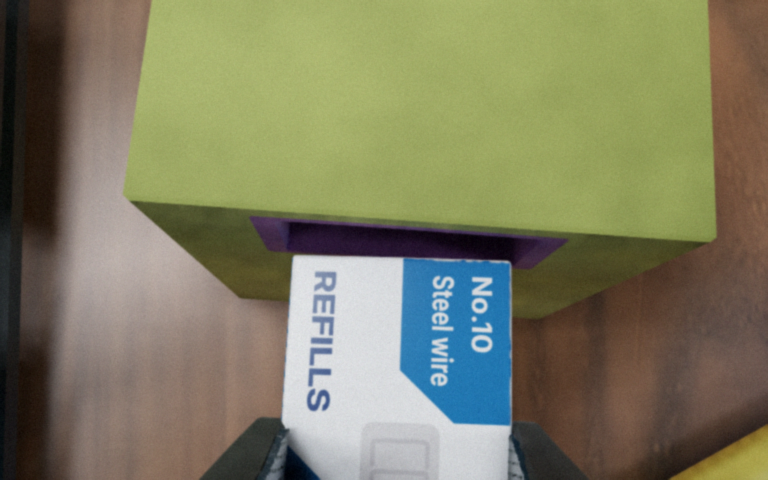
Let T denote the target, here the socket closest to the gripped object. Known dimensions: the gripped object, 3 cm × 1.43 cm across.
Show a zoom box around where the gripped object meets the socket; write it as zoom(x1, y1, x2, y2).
zoom(190, 10, 660, 480)
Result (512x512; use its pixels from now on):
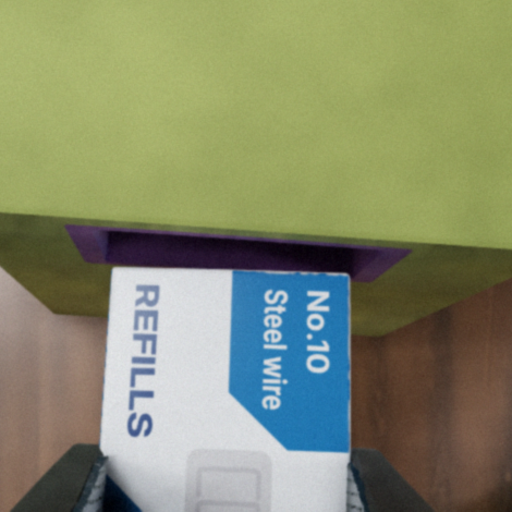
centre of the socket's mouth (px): x=233, y=256
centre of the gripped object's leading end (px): x=230, y=279
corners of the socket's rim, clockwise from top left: x=90, y=228, x=385, y=249, x=351, y=279, x=106, y=261
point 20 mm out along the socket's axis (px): x=224, y=413
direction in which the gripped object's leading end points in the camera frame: [0.04, -0.97, 0.23]
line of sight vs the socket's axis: 78°
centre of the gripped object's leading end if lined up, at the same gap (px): x=232, y=274
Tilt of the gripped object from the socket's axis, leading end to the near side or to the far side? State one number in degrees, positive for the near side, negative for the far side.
-1
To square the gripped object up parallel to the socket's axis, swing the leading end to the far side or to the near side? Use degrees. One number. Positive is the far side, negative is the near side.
-1
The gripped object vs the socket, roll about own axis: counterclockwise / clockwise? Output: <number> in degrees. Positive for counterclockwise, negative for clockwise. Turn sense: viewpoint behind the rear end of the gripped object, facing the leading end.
4
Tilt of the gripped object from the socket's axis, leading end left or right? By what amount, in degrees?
left, 2°
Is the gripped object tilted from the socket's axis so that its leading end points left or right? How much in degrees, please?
left, 2°
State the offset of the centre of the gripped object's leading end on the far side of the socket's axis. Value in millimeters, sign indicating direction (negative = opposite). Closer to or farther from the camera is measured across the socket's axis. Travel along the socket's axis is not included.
4
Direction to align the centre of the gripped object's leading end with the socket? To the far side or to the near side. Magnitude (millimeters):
near side, 4 mm
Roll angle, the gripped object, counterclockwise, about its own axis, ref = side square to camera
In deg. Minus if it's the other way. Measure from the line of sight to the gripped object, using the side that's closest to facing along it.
1
